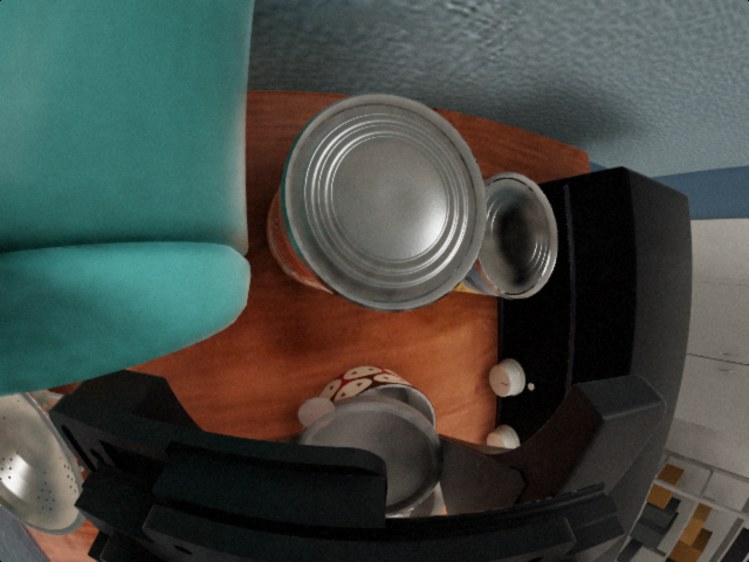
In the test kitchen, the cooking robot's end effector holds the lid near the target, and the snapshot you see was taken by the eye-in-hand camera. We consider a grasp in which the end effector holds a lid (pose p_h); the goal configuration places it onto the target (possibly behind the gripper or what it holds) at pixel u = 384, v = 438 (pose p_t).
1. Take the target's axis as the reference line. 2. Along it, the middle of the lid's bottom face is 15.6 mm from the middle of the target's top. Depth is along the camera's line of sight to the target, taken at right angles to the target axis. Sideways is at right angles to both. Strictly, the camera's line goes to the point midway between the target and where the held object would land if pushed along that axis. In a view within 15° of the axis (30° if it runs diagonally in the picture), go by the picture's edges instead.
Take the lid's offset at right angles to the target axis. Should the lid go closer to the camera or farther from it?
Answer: Farther
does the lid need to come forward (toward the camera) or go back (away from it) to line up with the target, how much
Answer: back, 8 mm
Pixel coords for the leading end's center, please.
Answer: [368, 457]
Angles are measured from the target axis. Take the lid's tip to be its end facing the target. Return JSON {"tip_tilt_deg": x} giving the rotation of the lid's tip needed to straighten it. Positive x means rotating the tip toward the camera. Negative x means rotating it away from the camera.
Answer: {"tip_tilt_deg": 12}
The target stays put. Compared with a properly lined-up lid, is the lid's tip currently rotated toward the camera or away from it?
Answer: The tip is rotated 12° away from the camera.
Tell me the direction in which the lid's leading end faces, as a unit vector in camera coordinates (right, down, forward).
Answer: [0.01, -0.05, 1.00]
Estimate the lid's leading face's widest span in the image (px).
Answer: 143 px
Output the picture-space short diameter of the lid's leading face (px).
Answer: 113 px
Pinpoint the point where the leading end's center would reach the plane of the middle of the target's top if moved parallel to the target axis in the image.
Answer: [357, 441]
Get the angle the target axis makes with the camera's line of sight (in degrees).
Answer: 38°
